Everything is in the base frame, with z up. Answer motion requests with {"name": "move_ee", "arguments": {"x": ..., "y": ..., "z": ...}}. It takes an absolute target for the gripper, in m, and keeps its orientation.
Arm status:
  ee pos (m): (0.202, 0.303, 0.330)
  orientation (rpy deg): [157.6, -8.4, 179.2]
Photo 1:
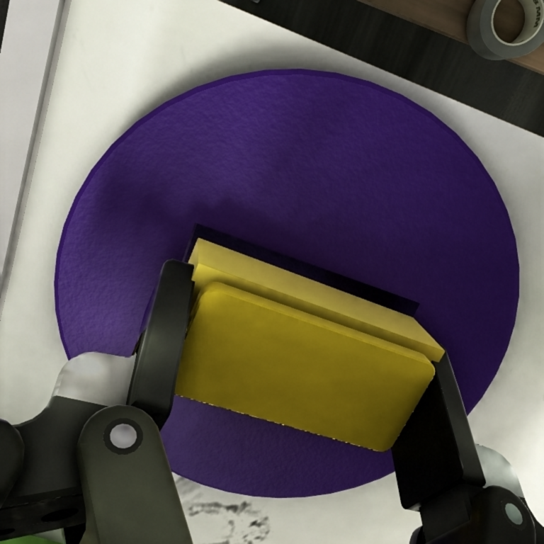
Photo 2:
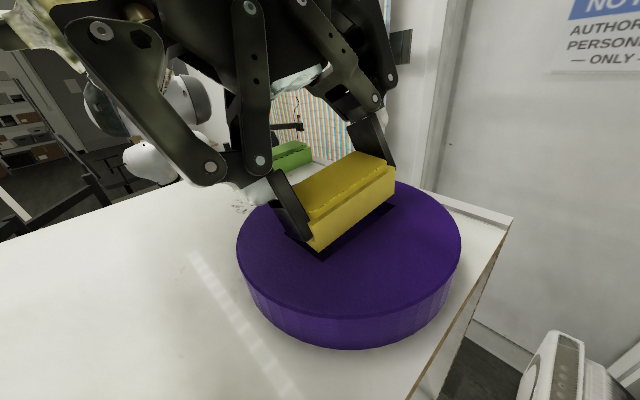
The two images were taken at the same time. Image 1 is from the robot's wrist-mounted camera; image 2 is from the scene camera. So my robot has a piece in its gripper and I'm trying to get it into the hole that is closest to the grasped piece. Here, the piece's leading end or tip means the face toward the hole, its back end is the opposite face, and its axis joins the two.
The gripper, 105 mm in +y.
{"name": "move_ee", "arguments": {"x": 0.202, "y": 0.408, "z": 0.330}}
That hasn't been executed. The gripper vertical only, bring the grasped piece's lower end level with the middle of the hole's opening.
{"name": "move_ee", "arguments": {"x": 0.202, "y": 0.303, "z": 0.323}}
